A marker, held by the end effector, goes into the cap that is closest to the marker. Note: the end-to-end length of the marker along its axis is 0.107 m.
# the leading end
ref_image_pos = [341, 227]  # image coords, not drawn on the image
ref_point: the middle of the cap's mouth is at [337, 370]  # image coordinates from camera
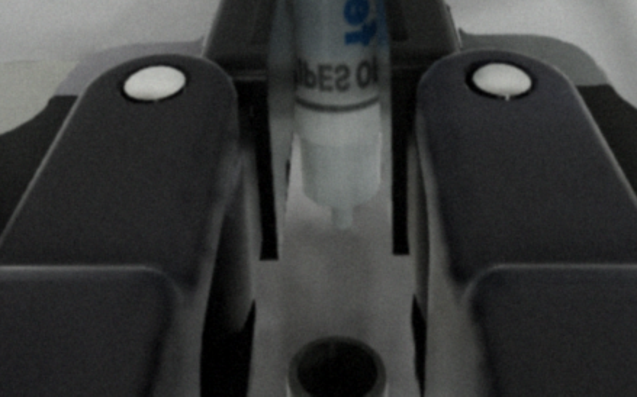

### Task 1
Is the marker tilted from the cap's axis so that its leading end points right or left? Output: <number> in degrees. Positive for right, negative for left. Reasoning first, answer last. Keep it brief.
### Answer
Leading end at [341, 227]
30 mm back along its center line: [336, 43]
If it were straight, that would be at [341, 33]
The difference has a component of 5.1 px left
At about 7.28 px/mm, that's 5.1 / 7.28 = 0.7 mm
Its back end leans asin(0.7 / 30) = 1° that way, so its leading end points right
Answer: 1

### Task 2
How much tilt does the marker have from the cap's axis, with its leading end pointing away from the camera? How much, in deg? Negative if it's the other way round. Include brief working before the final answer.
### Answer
If it were straight, the marker would be seen about 57° from end-on
It's seen about 51° from end-on
Its back end leans 57 - 51 = 6° towards the camera, so its leading end points away from the camera
Answer: 6

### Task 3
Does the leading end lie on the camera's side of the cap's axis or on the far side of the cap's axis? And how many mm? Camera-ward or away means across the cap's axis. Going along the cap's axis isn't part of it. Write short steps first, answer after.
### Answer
Leading end at [341, 227], cap at [337, 370]
Gap along the axis ≈ 21.5 mm
Pushed straight in, it lands at [341, 353]
Its miss has a component of 17.2 px away from the camera
Scale that way ≈ 5.01 px/mm
Offset = 17.2 / 5.01 = 3.4 mm
Answer: 3.4 mm to the far side

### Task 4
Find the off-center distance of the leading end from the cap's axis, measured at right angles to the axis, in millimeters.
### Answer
3.5
